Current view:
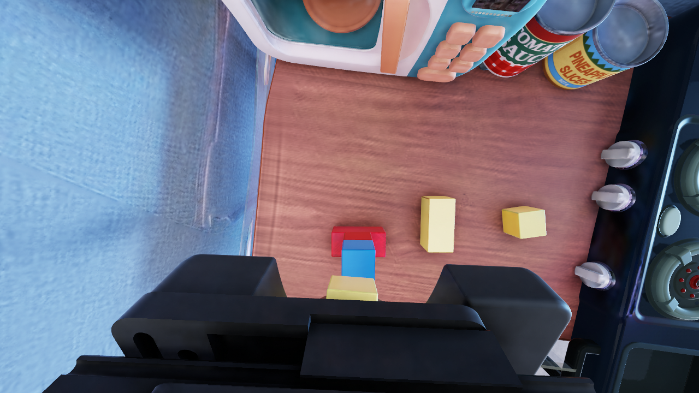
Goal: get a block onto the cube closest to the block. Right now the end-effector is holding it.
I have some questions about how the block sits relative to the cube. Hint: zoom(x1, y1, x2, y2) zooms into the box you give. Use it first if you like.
zoom(300, 230, 410, 340)
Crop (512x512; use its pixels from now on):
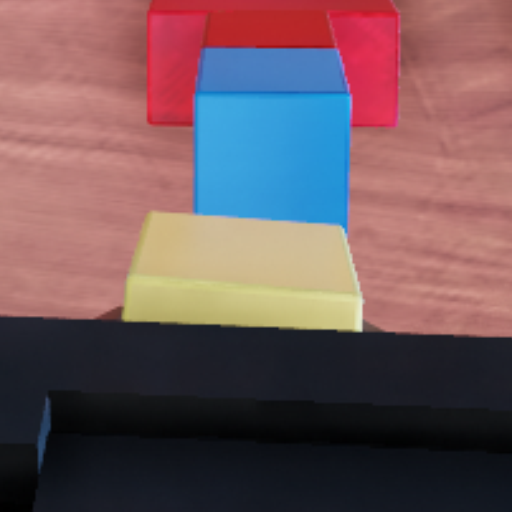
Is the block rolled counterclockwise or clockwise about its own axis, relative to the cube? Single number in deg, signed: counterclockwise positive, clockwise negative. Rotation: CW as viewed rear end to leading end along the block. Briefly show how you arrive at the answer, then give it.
Across its leading end, its midline runs from (136, 305) to (338, 320)
Matched to the cube, that would run from (136, 310) to (338, 314)
So it's rolled about 3° clockwise
Final answer: -3
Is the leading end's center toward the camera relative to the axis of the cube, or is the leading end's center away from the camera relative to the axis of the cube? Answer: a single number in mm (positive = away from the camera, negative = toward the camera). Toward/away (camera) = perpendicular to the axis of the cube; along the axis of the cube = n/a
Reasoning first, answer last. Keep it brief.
Leading end at (237, 312), cube at (271, 168)
Gap along the axis ≈ 35.9 mm
Pushed straight on, it lands at (238, 209)
Its miss has a component of 40.0 px away from the camera
Scale that way ≈ 5.2 px/mm
Offset = 40.0 / 5.2 = 7.7 mm
Final answer: 7.7
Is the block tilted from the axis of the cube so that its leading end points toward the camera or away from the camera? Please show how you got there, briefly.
Leading end at (237, 312)
10 mm back along its center line: (237, 339)
If it were straight, that would be at (236, 350)
The difference has a component of 10.3 px toward the camera
At about 6.65 px/mm, that's 10.3 / 6.65 = 1.5 mm
Its rear end leans asin(1.5 / 10) = 9° that way, so its leading end points away from the camera
Final answer: Away
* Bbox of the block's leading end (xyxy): [129, 209, 344, 417]
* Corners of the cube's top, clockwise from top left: (193, 90), (352, 93), (349, 244), (191, 241)
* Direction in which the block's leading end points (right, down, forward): [0.01, 0.06, 1.00]
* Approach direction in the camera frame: [0.01, -0.10, 1.00]
